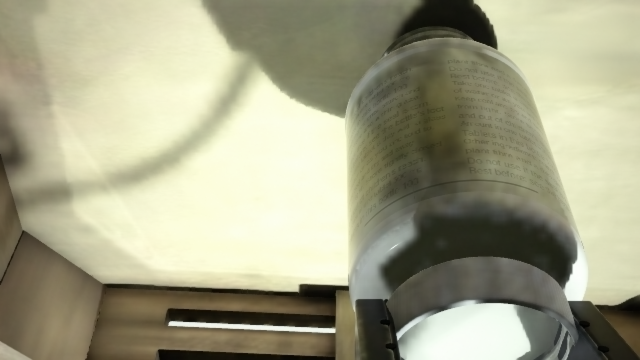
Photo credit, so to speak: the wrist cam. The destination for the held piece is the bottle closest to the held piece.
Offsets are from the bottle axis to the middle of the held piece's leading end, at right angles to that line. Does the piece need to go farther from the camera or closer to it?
Farther from the camera, by 6.7 mm.
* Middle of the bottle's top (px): (469, 300)
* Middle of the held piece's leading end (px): (473, 318)
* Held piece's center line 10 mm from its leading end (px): (480, 357)
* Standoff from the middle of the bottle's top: 10.3 mm
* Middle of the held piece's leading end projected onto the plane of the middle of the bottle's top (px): (467, 281)
